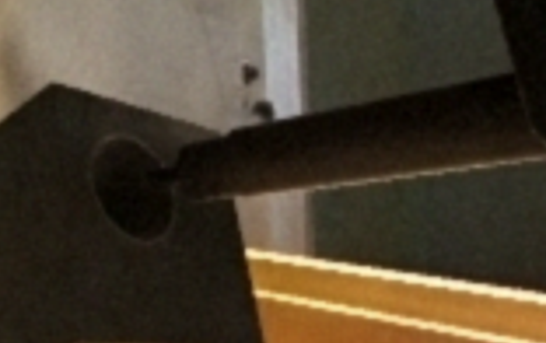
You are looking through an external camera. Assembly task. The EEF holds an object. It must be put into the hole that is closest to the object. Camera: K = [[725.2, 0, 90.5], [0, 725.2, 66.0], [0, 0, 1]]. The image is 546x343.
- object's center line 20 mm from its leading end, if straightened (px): (286, 103)
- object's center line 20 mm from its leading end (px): (313, 151)
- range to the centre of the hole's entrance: 8.3 cm
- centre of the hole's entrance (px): (134, 187)
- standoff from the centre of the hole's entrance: 1.7 mm

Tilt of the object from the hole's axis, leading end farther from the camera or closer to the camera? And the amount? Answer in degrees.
3 degrees closer

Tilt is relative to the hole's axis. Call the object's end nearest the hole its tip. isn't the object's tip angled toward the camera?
yes
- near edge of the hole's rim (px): (100, 205)
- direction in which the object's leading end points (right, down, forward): [-0.75, 0.23, 0.62]
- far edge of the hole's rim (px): (164, 171)
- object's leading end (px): (145, 179)
